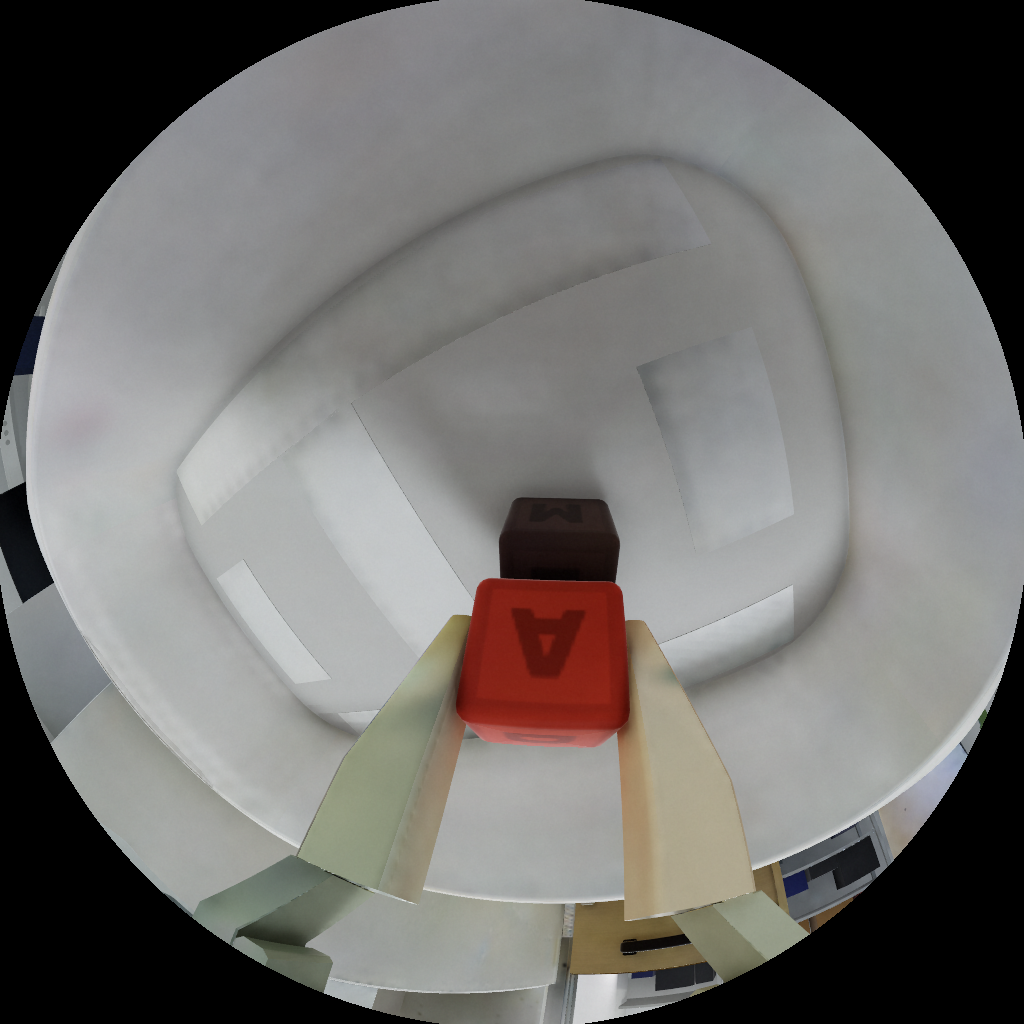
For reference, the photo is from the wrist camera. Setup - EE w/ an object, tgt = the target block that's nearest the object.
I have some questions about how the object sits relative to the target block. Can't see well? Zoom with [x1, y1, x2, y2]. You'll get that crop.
[400, 500, 680, 780]
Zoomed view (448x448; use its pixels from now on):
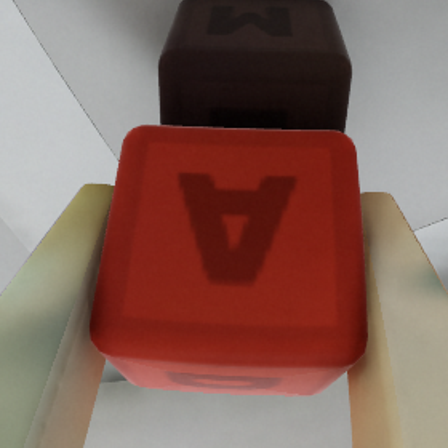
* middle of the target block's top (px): (252, 144)
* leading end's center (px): (238, 177)
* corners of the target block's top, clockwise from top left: (159, 61), (351, 66), (330, 214), (166, 208)
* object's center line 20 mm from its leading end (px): (232, 290)
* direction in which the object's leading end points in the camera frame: [0.10, -0.71, 0.70]
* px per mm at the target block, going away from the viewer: 4.6
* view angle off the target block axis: 34°
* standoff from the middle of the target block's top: 9.0 mm
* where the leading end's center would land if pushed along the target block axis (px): (240, 146)
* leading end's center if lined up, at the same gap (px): (251, 174)
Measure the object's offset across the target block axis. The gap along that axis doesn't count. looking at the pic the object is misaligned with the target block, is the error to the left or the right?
to the left
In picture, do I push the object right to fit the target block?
Yes
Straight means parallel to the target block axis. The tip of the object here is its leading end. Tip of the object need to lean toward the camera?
No
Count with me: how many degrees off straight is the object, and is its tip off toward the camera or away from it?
24 degrees, toward the camera.
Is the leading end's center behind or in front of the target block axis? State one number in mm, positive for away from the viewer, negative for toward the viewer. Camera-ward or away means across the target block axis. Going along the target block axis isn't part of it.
0.6
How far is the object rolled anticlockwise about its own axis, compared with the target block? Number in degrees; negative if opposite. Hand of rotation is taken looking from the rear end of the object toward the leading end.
0
